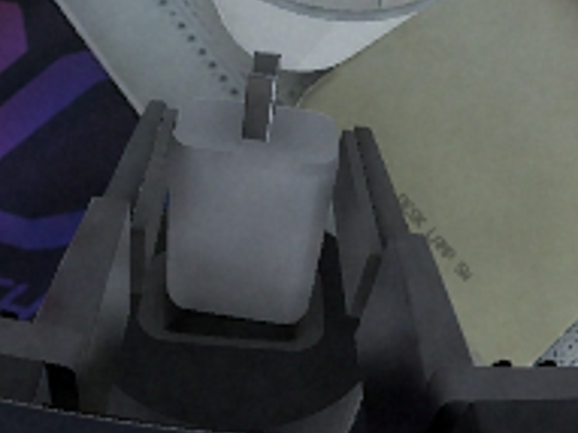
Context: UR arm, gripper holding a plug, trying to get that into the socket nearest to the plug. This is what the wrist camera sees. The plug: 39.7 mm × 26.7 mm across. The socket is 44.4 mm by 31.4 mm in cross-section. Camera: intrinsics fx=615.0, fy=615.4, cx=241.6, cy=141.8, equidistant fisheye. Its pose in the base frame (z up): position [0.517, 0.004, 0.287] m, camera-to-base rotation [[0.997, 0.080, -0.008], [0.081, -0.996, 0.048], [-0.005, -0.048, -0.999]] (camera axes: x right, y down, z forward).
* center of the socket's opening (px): (233, 296)
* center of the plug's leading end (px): (239, 287)
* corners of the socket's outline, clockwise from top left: (164, 253), (307, 265), (311, 343), (148, 330)
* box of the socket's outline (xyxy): [148, 253, 311, 343]
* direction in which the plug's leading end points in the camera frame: [-0.08, 0.85, 0.52]
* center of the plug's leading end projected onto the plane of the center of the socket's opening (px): (239, 292)
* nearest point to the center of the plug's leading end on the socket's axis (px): (233, 291)
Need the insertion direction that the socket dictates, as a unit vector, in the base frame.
[0.00, -0.82, -0.57]
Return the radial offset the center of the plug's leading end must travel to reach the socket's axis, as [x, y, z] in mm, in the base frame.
[-1.8, -1.0, 1.5]
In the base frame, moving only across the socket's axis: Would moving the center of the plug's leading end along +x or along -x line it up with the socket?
-x
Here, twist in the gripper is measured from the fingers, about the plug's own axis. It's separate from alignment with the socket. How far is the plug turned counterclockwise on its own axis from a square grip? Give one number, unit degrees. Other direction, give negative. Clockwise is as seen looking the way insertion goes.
-6
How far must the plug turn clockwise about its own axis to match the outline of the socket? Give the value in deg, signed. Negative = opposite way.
-5
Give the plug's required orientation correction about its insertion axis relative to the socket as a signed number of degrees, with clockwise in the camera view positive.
-5°
